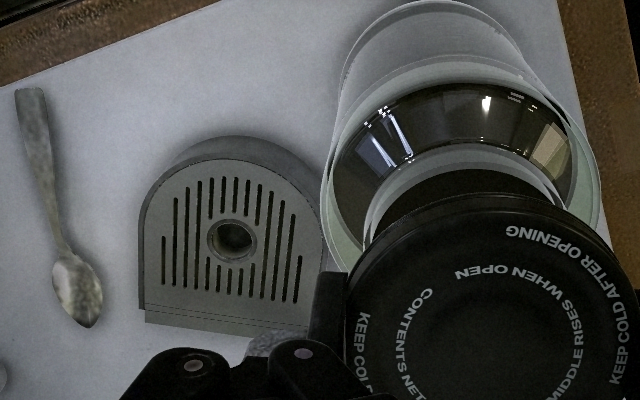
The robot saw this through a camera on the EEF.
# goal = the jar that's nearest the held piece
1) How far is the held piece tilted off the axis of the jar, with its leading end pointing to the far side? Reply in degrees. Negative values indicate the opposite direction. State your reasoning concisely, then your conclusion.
If it were straight, the held piece would be seen about 36° from end-on
It's seen about 31° from end-on
Its tail end leans 36 - 31 = 5° to the near side, so its leading end points to the far side
Answer: 5
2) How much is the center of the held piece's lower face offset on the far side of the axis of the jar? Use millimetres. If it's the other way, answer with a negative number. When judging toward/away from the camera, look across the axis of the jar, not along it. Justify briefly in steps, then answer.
Leading end at (481, 328), jar at (468, 259)
Gap along the axis ≈ 37.6 mm
Pushed straight on, it lands at (464, 249)
Its miss has a component of 10.7 px to the near side
Scale that way ≈ 3.06 px/mm
Offset = 10.7 / 3.06 = 3.5 mm
Answer: -3.5
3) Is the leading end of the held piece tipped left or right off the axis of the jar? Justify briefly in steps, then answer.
Leading end at (481, 328)
10 mm back along its center line: (489, 351)
If it were straight, that would be at (487, 355)
The difference has a component of 2.6 px right
At about 4.65 px/mm, that's 2.6 / 4.65 = 0.6 mm
Its tail end leans asin(0.6 / 10) = 3° that way, so its leading end points left
Answer: Left
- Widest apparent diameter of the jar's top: 214 px
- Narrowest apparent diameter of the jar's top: 182 px
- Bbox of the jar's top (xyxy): [363, 162, 577, 344]
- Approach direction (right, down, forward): [0.09, -0.42, 0.90]
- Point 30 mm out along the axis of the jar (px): (482, 321)
